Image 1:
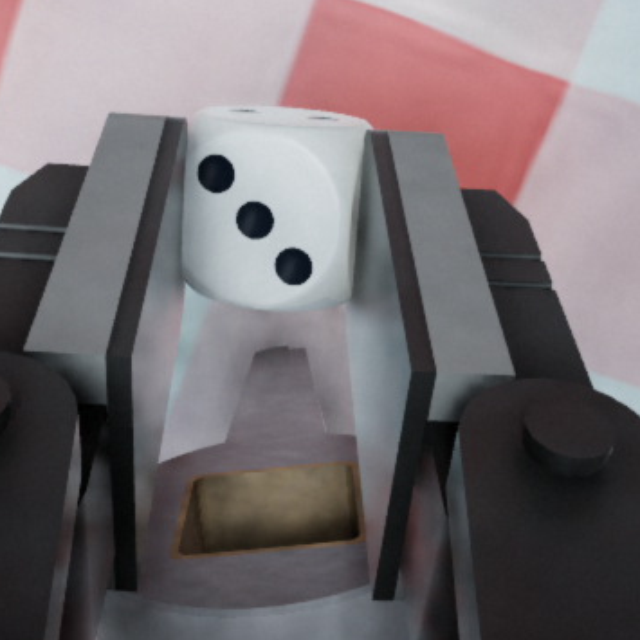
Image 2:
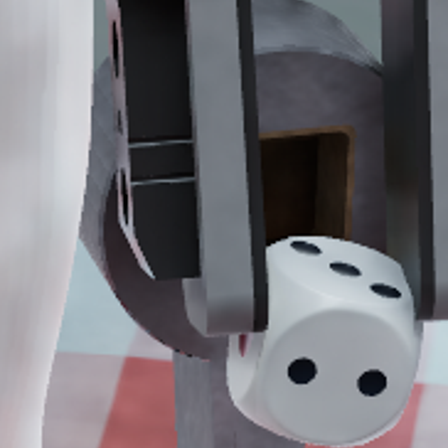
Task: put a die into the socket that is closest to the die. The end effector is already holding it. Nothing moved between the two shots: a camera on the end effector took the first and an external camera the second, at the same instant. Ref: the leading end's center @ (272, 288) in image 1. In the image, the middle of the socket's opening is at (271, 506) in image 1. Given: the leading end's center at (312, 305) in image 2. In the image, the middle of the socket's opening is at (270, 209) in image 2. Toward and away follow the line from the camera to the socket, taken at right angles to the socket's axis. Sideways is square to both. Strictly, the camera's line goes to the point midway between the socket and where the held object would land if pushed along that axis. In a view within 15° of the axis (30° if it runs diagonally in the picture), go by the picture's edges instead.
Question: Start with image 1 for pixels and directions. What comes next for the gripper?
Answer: Swing the die's tail end 9° left, pivoting on its leading end. Turn it 13° counterclockwise, as seen from its tail end. Move the die 3 mm left. Then slide it straight in.
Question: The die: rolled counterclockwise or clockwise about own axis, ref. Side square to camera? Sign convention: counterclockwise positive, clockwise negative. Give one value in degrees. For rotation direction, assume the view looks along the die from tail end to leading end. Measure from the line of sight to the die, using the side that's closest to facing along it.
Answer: -13
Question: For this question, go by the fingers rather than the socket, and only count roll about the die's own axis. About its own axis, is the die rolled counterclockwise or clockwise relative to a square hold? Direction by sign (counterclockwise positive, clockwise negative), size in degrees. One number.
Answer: -15
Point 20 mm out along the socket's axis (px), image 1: (250, 327)
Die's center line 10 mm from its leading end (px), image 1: (278, 191)
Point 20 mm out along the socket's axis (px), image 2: (324, 286)
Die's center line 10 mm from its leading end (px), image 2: (326, 345)
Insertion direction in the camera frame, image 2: [-0.34, -0.41, 0.85]
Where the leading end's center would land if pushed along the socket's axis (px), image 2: (248, 213)
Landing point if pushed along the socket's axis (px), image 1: (295, 502)
